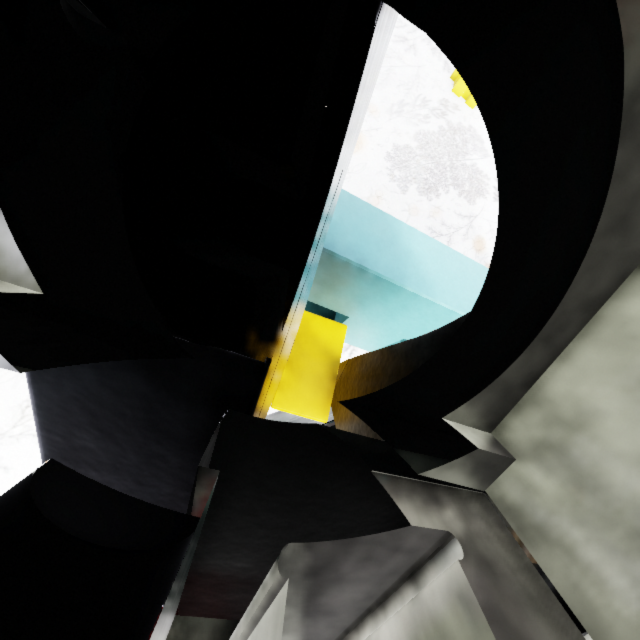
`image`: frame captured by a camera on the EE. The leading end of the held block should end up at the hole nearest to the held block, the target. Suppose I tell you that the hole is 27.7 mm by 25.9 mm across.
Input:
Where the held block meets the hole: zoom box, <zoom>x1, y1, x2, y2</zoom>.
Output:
<zoom>230, 270, 440, 480</zoom>
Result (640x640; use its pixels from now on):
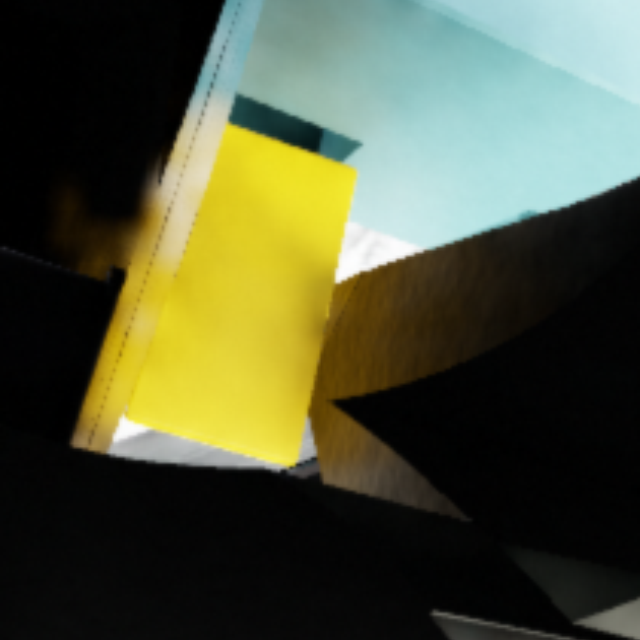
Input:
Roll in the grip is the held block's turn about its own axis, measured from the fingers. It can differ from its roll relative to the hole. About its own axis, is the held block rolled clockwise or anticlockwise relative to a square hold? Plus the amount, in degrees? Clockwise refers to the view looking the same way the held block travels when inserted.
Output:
anticlockwise, 1°
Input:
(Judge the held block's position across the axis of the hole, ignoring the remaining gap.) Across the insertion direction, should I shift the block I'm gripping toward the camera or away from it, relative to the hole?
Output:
I should shift it toward the camera.
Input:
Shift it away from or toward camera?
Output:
Toward
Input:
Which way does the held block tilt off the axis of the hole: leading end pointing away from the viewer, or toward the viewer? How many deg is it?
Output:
toward, 2°
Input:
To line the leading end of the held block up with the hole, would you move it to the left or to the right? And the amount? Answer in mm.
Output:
left, 2.1 mm
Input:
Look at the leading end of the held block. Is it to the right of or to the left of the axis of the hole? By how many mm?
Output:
right, 2.1 mm
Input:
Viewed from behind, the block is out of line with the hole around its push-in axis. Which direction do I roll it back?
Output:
Clockwise
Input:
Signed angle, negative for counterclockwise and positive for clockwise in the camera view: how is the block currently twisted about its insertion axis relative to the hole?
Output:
-4°
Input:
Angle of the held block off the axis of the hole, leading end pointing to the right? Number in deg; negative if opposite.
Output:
+1
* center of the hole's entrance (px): (271, 144)
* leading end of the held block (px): (275, 167)
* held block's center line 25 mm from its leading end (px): (241, 288)
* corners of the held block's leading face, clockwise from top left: (223, 119), (359, 167), (317, 206), (204, 167)
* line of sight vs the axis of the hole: 62°
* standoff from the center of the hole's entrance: 2.6 mm
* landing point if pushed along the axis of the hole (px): (278, 156)
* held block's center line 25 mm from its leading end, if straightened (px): (244, 288)
